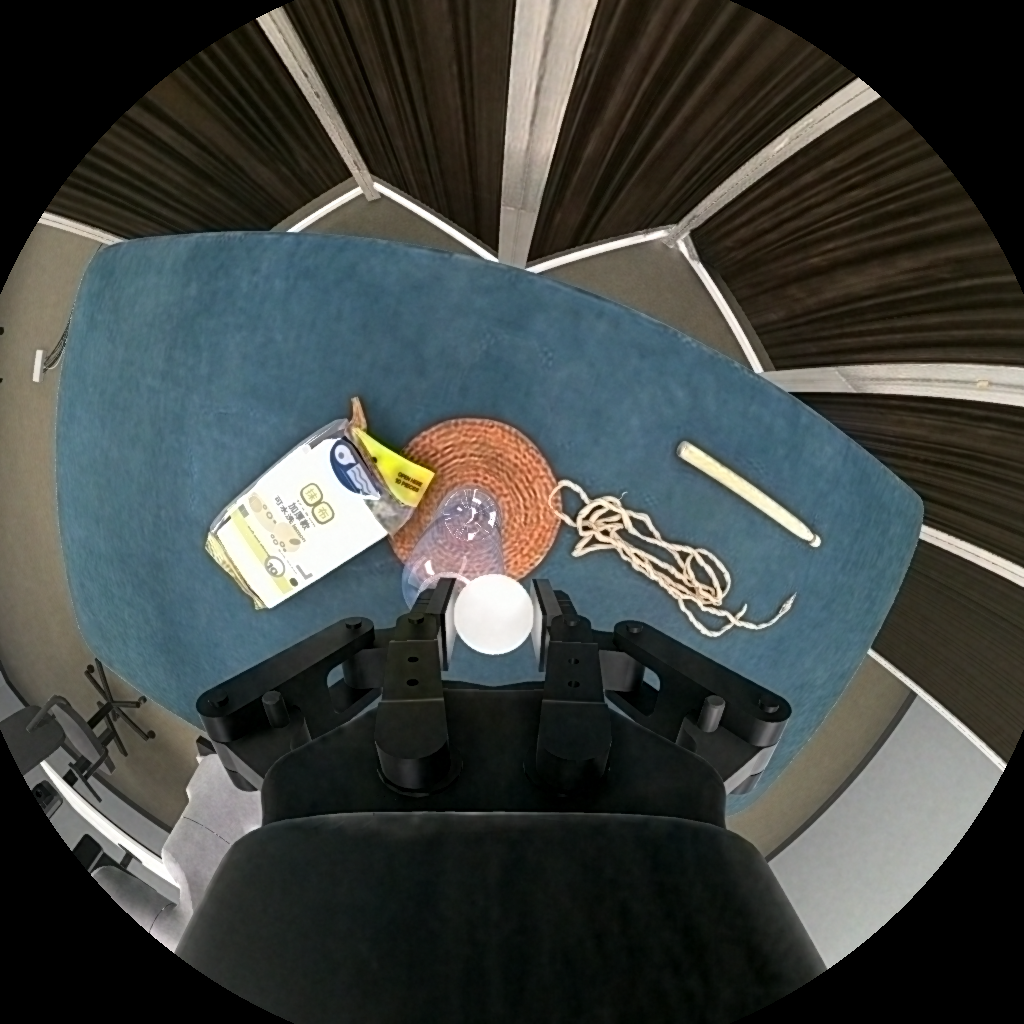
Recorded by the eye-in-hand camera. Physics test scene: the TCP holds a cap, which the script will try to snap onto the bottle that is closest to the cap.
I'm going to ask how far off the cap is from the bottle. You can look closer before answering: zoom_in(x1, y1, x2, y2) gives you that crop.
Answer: zoom_in(430, 430, 690, 690)
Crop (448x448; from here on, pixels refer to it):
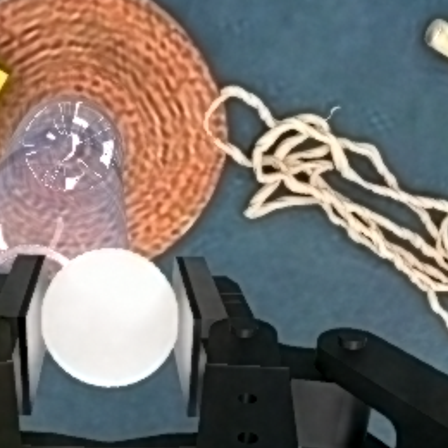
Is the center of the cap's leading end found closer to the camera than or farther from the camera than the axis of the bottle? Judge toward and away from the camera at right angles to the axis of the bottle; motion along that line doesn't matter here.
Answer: Closer
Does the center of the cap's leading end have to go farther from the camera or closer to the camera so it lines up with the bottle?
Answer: Farther
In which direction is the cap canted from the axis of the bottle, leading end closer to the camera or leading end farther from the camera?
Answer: Farther
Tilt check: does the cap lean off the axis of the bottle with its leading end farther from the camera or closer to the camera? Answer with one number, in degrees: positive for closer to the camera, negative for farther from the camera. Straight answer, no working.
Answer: -20
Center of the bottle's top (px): (32, 296)
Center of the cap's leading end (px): (110, 313)
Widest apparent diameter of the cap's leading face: 133 px
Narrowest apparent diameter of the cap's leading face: 129 px
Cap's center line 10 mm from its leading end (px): (110, 320)
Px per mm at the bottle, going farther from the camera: 3.2
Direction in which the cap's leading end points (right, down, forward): [-0.04, 0.10, 0.99]
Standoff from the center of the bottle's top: 22.5 mm
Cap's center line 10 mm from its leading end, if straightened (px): (110, 335)
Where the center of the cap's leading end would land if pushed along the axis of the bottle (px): (109, 272)
